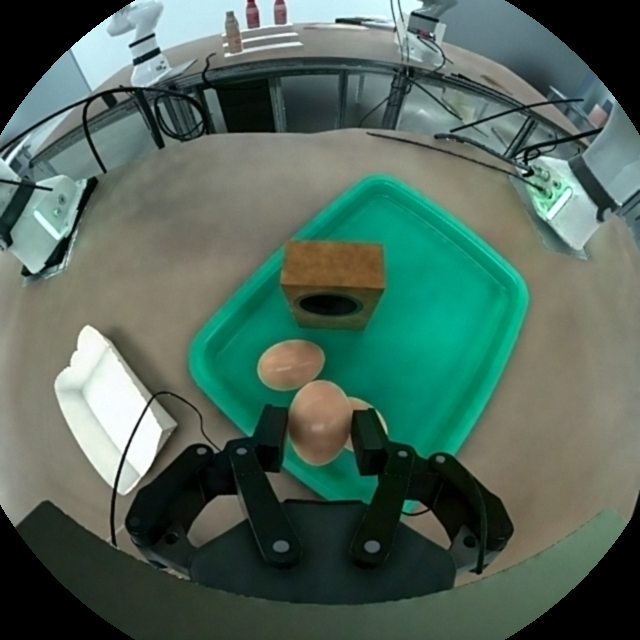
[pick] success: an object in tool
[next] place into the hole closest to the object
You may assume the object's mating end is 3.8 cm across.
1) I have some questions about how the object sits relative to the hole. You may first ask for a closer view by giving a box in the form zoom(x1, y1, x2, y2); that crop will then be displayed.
zoom(170, 260, 470, 560)
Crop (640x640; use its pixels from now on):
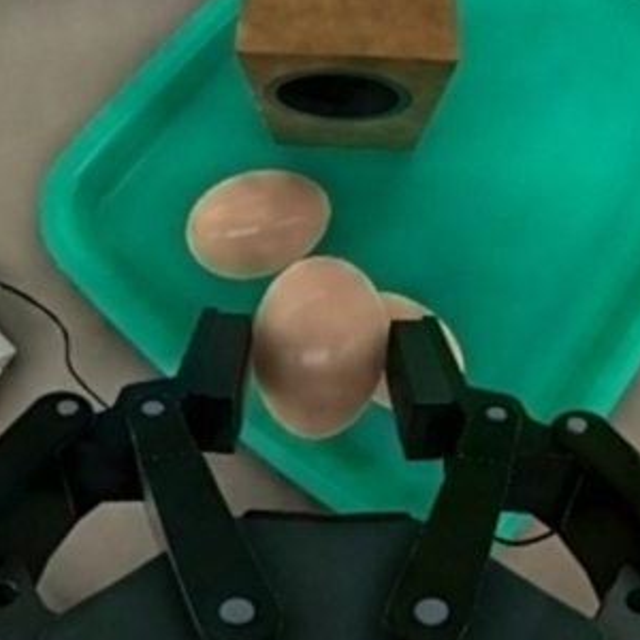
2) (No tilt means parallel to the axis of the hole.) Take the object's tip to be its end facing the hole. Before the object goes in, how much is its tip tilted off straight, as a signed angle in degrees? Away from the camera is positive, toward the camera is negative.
-6°
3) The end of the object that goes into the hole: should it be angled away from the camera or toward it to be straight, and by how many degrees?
Away from the camera, 6°
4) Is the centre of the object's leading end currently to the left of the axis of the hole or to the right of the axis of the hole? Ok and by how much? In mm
0.8 mm left
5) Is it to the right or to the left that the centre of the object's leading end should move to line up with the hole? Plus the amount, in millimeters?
0.8 mm right
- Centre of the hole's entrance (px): (337, 98)
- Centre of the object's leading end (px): (326, 256)
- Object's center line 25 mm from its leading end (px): (320, 334)
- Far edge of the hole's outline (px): (336, 117)
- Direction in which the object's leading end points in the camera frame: [0.08, -0.98, 0.18]
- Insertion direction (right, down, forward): [0.06, -0.95, 0.29]
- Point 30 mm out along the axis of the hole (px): (333, 185)
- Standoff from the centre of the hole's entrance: 53.4 mm
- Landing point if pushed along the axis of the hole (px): (335, 95)
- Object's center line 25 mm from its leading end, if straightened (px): (322, 335)
